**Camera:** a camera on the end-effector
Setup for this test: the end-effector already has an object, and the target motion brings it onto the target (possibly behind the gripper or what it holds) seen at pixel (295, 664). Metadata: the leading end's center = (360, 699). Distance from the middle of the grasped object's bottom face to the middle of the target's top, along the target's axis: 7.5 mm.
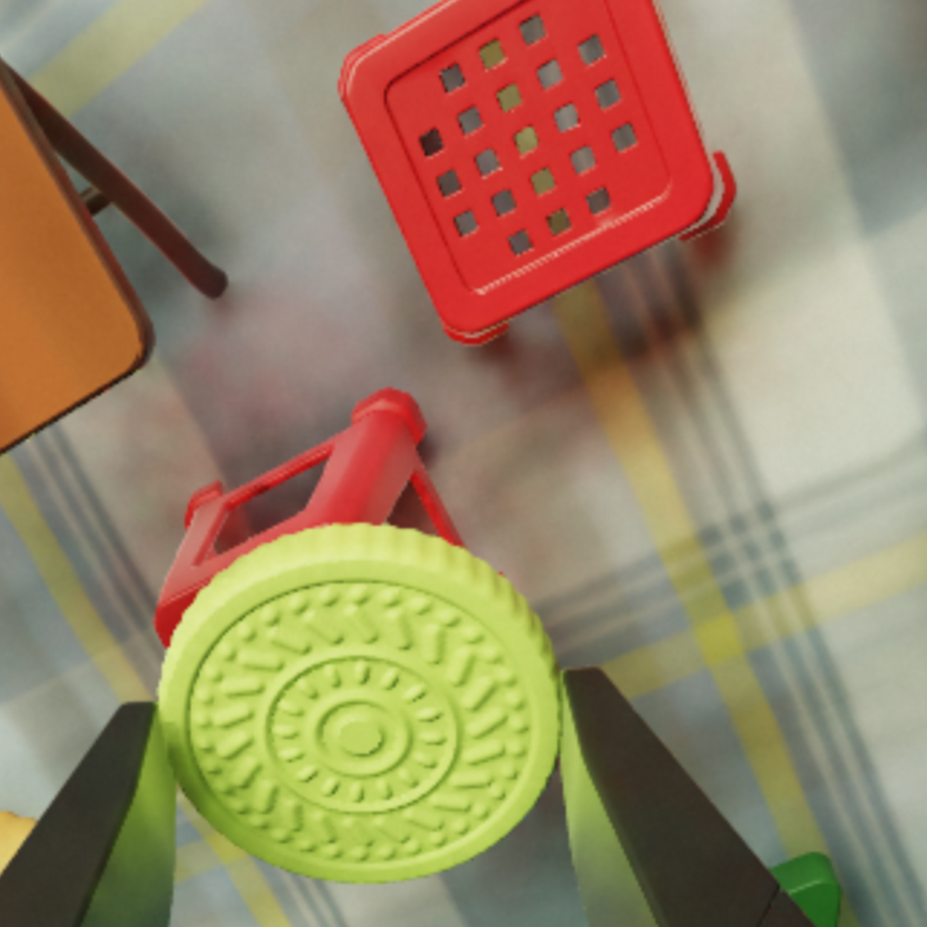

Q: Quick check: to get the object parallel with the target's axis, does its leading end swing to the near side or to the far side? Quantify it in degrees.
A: Far side, 5°

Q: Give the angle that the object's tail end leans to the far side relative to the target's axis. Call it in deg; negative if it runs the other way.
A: 5

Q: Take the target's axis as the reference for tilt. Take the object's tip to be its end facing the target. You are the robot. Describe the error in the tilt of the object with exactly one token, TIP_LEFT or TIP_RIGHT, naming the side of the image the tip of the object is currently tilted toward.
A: TIP_LEFT

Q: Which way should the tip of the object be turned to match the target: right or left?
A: Right
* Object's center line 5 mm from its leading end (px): (359, 724)
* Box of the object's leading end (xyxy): [167, 518, 558, 847]
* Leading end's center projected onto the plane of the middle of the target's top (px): (369, 672)
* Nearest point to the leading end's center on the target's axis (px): (282, 690)
